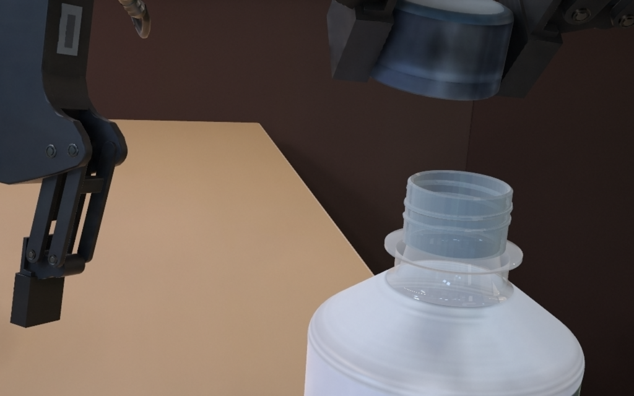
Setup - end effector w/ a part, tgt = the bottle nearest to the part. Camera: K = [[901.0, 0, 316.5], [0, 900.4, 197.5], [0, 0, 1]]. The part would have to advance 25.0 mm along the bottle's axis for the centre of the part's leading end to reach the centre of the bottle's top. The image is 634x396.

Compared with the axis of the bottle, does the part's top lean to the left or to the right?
Right

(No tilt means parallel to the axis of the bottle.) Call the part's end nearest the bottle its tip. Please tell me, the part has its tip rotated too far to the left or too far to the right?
Too far to the left.

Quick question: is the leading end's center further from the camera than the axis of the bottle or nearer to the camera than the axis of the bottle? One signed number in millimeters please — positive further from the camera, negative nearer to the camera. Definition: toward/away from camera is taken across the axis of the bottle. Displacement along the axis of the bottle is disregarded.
-6.8

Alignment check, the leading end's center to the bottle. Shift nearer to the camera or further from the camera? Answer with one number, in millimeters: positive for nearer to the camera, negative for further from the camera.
-6.8

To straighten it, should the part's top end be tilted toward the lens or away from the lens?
Away from the lens, 6.5 degrees.

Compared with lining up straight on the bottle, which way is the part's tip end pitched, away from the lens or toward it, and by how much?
Away from the lens, 6.5°
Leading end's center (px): (429, 78)
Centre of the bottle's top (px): (460, 183)
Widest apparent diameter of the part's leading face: 139 px
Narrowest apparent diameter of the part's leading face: 36 px
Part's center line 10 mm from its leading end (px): (438, 33)
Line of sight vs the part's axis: 75.2 deg
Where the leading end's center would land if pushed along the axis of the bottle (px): (418, 186)
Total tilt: 8.8 deg
